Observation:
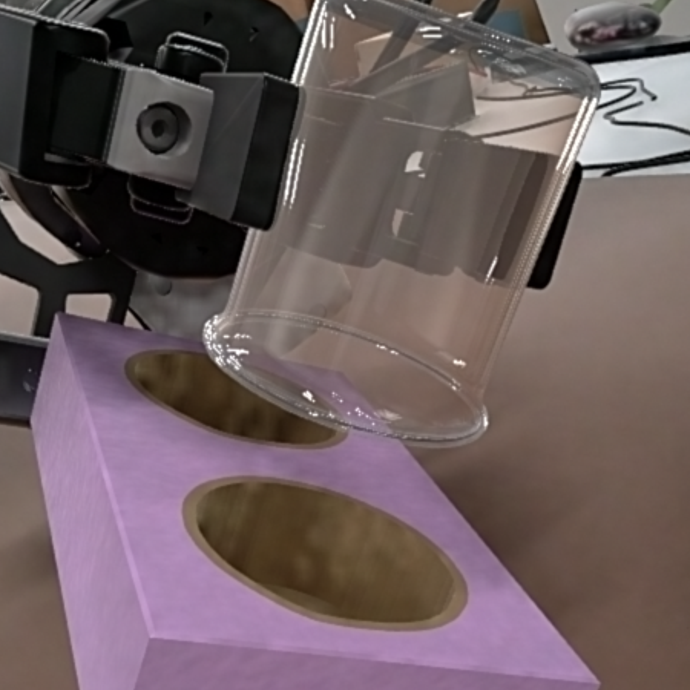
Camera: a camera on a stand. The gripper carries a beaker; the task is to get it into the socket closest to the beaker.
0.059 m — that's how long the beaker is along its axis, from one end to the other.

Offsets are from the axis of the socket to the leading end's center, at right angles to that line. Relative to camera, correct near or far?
Far
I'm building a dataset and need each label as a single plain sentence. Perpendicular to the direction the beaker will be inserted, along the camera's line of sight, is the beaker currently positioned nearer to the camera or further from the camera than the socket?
It is positioned nearer to the camera.
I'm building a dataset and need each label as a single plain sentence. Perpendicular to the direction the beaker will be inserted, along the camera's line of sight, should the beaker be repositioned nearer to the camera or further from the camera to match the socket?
It should be repositioned further from the camera.
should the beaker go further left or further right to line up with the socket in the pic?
further right
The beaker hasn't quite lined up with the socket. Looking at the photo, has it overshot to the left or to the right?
It has overshot to the left.
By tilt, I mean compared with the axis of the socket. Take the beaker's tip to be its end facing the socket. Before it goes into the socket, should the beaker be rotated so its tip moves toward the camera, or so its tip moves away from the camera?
It should be rotated so its tip moves toward the camera.
